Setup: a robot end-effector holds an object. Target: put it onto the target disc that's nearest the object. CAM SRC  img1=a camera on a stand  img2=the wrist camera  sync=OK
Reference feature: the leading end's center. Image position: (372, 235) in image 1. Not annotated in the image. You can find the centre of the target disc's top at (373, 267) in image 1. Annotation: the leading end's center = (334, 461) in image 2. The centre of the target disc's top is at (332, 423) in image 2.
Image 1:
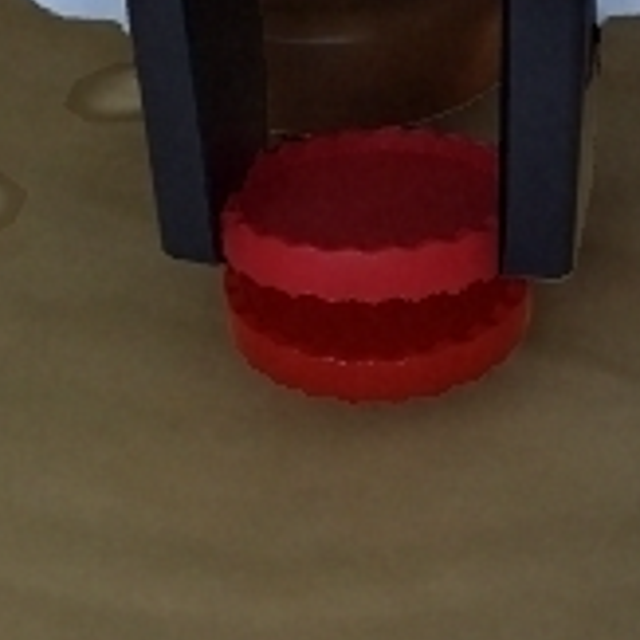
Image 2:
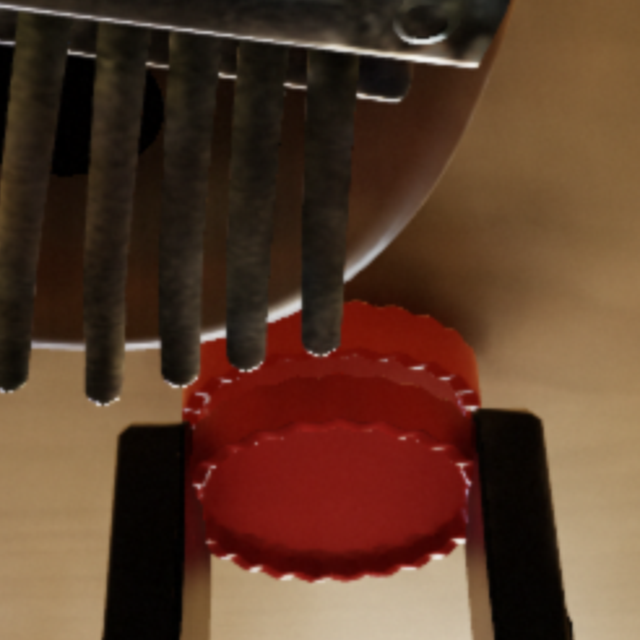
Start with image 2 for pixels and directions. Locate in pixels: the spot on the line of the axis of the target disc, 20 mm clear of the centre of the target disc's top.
(338, 606)

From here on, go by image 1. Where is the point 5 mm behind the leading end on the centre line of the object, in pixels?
(371, 192)

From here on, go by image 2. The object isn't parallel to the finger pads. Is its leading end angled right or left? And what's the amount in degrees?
0 degrees

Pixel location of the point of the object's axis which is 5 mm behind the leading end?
(334, 502)

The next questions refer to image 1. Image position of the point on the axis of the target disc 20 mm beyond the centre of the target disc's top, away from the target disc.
(366, 102)

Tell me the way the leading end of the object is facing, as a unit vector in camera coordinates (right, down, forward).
[0.14, 0.87, 0.48]

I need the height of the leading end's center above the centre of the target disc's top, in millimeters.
4

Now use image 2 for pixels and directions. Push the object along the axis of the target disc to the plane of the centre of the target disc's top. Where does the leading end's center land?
(332, 424)

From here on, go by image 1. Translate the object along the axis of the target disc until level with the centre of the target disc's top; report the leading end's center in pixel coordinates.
(373, 268)

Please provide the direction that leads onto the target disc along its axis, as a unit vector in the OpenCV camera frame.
[0.19, 0.78, 0.60]

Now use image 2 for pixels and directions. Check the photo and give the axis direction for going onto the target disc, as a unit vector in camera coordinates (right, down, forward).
[-0.04, -0.87, 0.49]

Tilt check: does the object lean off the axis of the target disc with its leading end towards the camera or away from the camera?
Away

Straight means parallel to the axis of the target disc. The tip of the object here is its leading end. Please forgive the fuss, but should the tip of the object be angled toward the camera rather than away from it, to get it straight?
Yes

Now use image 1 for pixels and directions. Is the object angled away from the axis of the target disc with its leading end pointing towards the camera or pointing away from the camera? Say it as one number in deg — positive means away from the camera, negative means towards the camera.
-9
